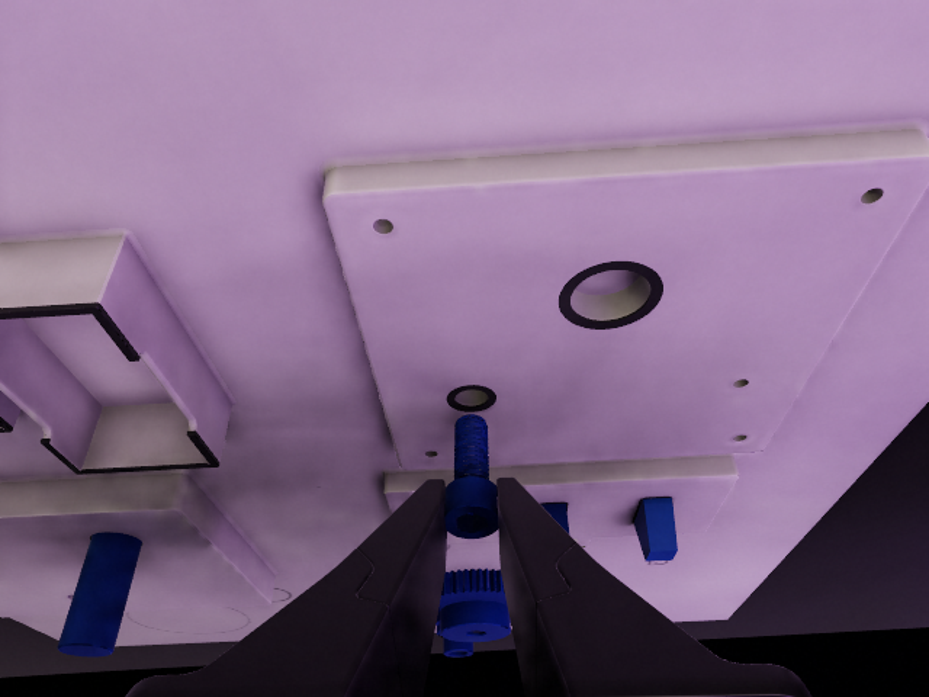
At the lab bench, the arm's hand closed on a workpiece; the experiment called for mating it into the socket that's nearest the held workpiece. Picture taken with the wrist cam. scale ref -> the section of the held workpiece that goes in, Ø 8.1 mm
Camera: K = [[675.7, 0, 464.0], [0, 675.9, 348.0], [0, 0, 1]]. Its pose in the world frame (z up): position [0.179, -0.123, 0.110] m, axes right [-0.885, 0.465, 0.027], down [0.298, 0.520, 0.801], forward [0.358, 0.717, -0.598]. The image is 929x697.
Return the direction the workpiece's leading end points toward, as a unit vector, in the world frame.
[0.07, 0.19, -0.98]

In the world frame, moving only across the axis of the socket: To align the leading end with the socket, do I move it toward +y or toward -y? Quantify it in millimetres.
+y, 3 mm

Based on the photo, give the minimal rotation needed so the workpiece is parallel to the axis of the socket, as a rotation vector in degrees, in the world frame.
[-11, 4, 0]

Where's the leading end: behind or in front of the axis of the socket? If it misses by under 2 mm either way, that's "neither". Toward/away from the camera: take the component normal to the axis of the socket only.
in front

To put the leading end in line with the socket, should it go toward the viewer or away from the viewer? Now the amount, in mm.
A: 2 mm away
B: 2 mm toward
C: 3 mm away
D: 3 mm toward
C

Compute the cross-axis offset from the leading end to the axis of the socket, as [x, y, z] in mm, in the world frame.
[1.2, 3.3, 0.0]

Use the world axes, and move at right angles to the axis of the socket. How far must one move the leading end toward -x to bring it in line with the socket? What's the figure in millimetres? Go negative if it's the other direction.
-1

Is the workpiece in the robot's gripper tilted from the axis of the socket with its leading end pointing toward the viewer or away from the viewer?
away

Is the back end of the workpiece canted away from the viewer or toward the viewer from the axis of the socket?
toward

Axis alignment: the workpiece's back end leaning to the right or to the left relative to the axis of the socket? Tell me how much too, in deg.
left, 1 degree
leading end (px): x=471, y=425
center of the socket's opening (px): x=471, y=399
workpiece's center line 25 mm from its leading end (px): x=471, y=510
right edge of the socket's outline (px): x=488, y=398
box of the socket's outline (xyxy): [454, 389, 488, 407]
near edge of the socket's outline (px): x=471, y=389
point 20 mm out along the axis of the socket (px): x=474, y=468
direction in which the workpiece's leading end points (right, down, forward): [0.00, -0.66, 0.75]
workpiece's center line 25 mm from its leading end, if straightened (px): x=475, y=521
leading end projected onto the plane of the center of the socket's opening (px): x=470, y=391
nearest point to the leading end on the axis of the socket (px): x=472, y=432
